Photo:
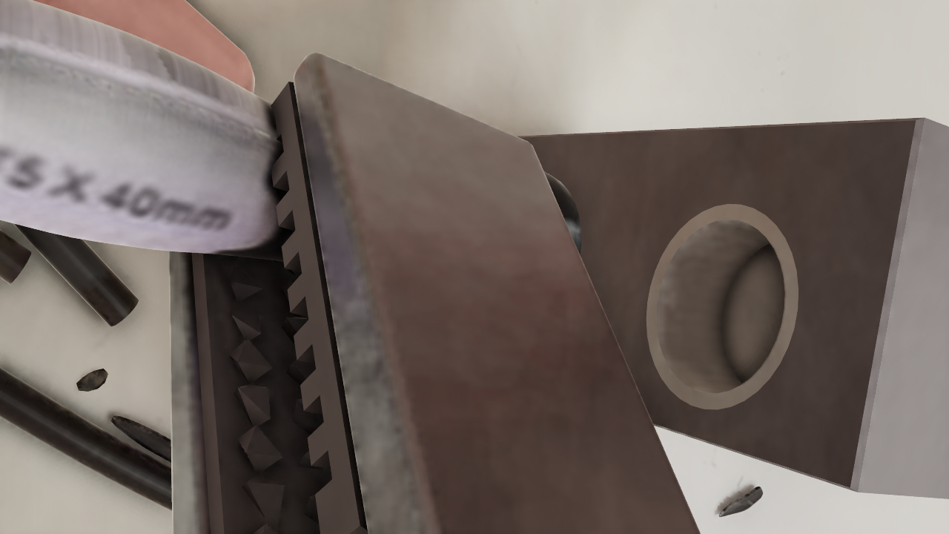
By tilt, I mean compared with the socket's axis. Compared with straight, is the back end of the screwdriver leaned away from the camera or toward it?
Toward the camera
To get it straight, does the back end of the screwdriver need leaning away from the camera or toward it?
Away from the camera
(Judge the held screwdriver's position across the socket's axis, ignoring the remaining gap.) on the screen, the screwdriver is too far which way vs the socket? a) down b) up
b
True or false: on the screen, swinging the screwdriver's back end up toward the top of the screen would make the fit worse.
True
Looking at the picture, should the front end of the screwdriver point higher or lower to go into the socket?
higher
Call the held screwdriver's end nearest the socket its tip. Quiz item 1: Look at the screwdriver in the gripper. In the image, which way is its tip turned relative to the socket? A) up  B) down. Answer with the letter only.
B
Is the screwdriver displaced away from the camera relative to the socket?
Yes
